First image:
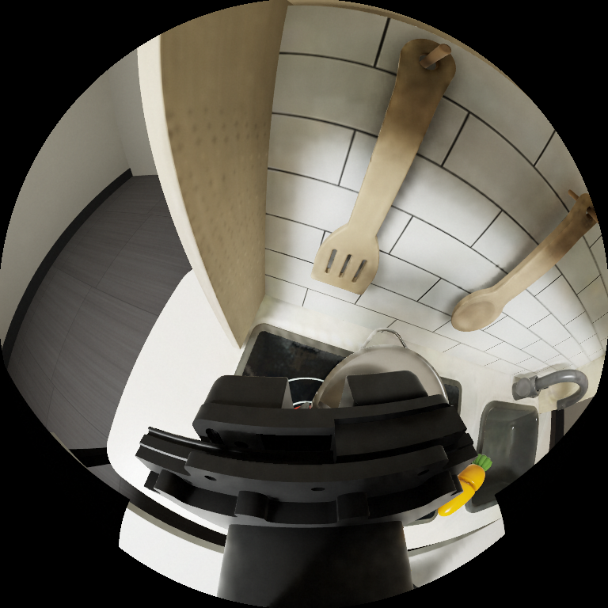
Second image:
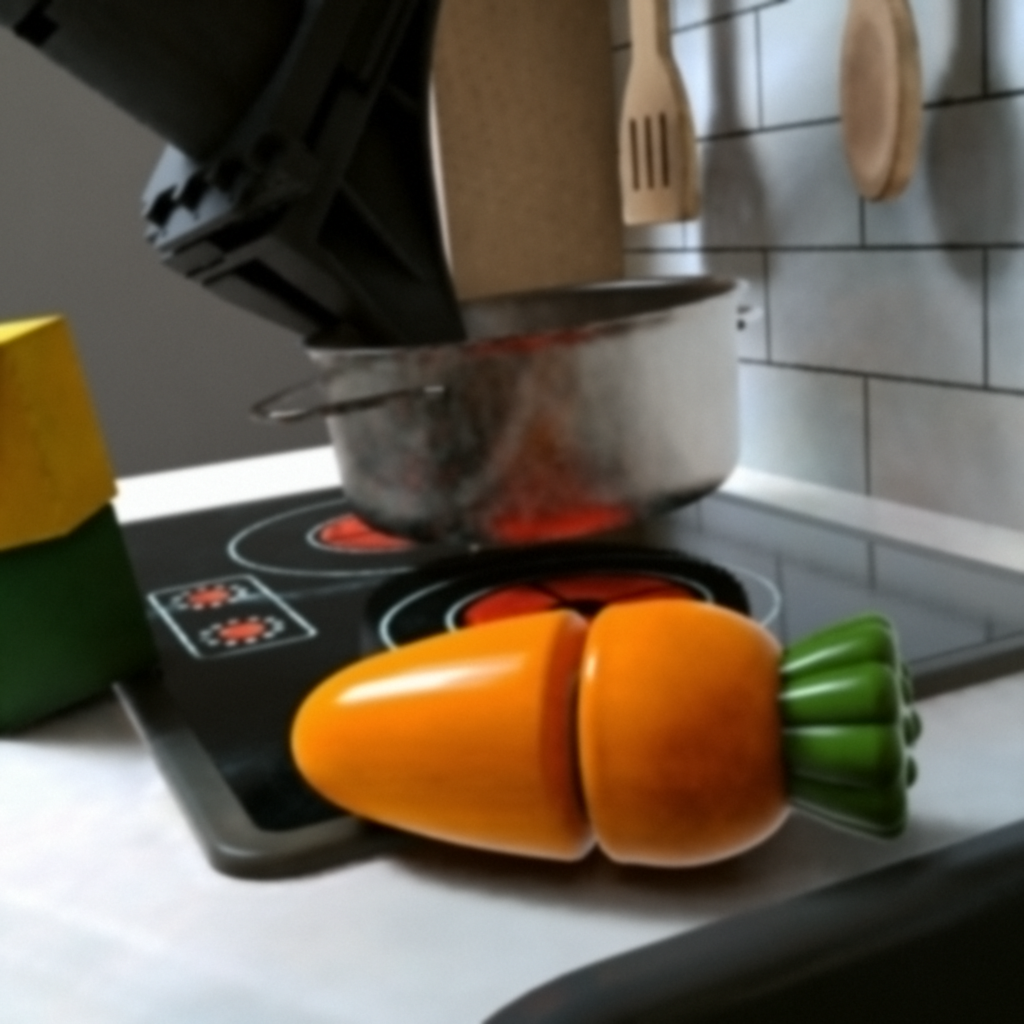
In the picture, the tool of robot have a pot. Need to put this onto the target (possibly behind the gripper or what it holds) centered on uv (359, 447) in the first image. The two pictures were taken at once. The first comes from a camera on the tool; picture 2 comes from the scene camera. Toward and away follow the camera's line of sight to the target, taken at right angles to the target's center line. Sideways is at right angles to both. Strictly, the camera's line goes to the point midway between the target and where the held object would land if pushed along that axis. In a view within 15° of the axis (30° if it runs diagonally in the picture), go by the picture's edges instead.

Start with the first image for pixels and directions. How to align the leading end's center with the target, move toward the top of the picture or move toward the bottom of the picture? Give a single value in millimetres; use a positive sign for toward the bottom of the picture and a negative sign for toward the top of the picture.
29.0
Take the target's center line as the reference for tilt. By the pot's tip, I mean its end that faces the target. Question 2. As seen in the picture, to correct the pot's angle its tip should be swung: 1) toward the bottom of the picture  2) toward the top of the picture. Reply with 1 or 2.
1
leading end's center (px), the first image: (363, 419)
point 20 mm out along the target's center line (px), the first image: (368, 450)
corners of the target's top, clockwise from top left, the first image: (260, 329), (459, 387), (433, 517), (201, 488)
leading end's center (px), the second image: (545, 496)
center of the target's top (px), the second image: (465, 563)
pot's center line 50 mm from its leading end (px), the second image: (522, 317)
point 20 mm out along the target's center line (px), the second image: (458, 490)
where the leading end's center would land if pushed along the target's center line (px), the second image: (549, 538)
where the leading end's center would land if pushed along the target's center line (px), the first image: (358, 419)
